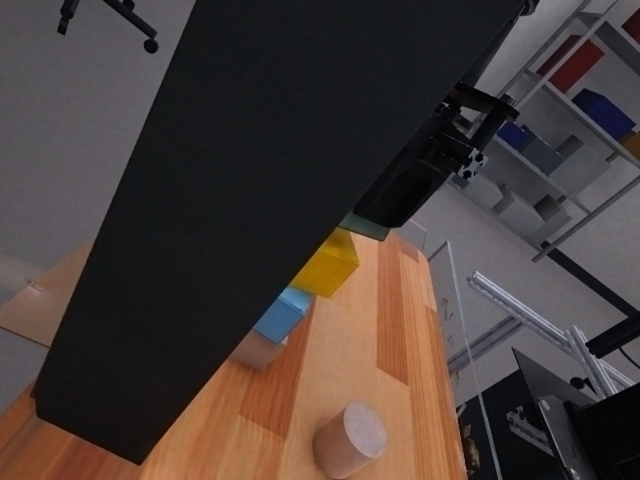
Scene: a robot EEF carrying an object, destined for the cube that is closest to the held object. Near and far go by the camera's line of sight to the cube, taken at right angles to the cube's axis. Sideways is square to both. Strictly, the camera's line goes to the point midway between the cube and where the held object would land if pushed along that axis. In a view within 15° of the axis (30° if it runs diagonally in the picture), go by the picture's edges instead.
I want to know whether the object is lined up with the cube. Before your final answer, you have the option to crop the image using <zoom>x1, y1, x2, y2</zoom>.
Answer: <zoom>280, 170, 420, 310</zoom>
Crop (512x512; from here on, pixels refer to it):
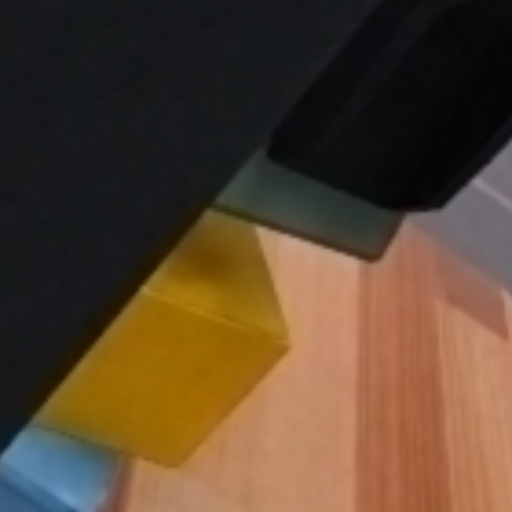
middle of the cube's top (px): (199, 246)
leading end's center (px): (252, 191)
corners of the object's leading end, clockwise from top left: (131, 116), (308, 178), (381, 270), (186, 205)
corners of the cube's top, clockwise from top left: (102, 148), (255, 215), (299, 348), (132, 283)
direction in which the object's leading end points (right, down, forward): [-0.42, 0.84, 0.34]
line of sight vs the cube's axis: 62°
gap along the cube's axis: 11.1 mm
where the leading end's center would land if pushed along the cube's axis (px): (206, 244)
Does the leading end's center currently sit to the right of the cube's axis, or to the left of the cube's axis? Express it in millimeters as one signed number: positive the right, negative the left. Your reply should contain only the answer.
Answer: +0.6
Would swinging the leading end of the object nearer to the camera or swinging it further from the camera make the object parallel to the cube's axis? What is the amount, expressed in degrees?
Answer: further, 9°
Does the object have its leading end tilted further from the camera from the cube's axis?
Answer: no
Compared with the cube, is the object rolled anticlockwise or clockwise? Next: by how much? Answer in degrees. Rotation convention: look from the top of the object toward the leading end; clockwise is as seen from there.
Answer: clockwise, 3°
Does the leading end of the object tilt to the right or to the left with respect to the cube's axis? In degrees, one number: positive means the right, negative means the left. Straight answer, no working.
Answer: +13
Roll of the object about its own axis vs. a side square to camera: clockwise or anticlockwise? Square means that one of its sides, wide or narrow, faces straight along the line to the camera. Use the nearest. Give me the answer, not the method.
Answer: anticlockwise
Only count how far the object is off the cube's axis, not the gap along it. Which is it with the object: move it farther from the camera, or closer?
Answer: Move it closer to the camera, 1.8 mm.
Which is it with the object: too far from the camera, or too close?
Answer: Too far from the camera, 1.8 mm.
